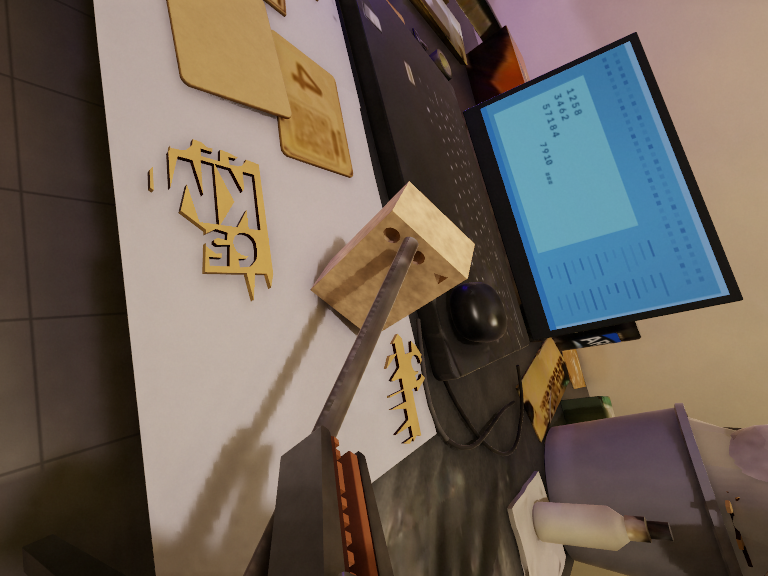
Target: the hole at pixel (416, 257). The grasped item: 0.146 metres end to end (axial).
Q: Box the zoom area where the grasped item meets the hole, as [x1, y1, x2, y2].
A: [340, 160, 470, 290]
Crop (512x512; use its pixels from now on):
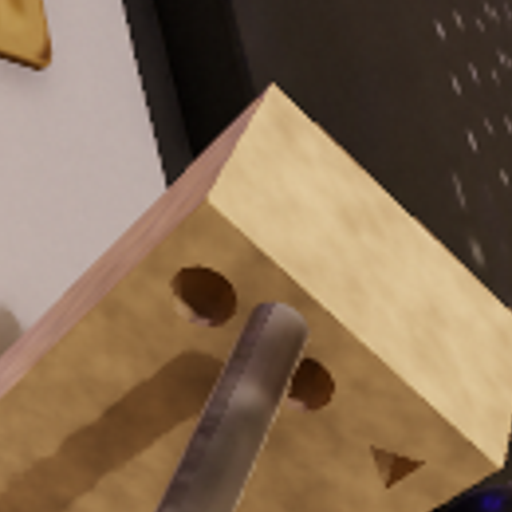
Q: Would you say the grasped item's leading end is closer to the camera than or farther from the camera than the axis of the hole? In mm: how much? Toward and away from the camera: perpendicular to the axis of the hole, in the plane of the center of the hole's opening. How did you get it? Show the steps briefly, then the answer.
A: Leading end at x=278, y=327, hole at x=300, y=383
Gap along the axis ≈ 4.2 mm
Pushed straight in, it lands at x=286, y=308
Its miss has a component of 64.7 px closer to the camera
Scale that way ≈ 6.37 px/mm
Offset = 64.7 / 6.37 = 10.2 mm
Final answer: closer, 10.2 mm
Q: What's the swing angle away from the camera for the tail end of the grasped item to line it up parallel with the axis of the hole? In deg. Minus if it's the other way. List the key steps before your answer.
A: If it were straight, the grasped item would be seen about 37° from end-on
It's seen about 45° from end-on
Its tail end leans 45 - 37 = 8° farther from the camera, so its leading end points closer to the camera
Final answer: -8
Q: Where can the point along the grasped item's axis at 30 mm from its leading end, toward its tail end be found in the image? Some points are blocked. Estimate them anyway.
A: x=197, y=506
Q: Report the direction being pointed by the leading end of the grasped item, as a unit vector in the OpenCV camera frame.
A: [0.34, -0.73, 0.60]
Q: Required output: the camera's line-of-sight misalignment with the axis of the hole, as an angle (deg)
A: 39 degrees
